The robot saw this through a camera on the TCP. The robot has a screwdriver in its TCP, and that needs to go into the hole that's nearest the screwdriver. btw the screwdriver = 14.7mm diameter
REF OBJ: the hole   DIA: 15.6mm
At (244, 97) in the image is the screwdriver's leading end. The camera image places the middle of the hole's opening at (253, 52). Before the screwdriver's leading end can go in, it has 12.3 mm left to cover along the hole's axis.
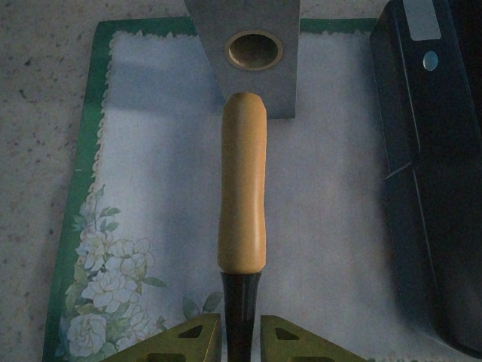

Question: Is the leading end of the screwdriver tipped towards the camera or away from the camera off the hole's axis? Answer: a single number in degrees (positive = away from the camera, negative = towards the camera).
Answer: -5
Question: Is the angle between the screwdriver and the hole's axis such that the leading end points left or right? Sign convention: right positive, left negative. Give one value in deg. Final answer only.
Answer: -1
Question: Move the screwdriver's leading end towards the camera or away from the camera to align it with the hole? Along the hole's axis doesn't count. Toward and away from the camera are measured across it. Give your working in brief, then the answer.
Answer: Leading end at (244, 97), hole at (253, 52)
Gap along the axis ≈ 12.3 mm
Pushed straight in, it lands at (245, 65)
Its miss has a component of 12.8 px away from the camera
Scale that way ≈ 2.03 px/mm
Offset = 12.8 / 2.03 = 6.3 mm
Answer: towards
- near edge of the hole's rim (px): (254, 33)
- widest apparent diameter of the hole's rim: 49 px
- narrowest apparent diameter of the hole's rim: 34 px
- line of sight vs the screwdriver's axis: 65 degrees
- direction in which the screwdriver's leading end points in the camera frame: [0.02, -0.99, 0.16]
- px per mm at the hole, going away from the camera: 2.2
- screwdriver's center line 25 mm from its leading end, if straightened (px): (242, 170)
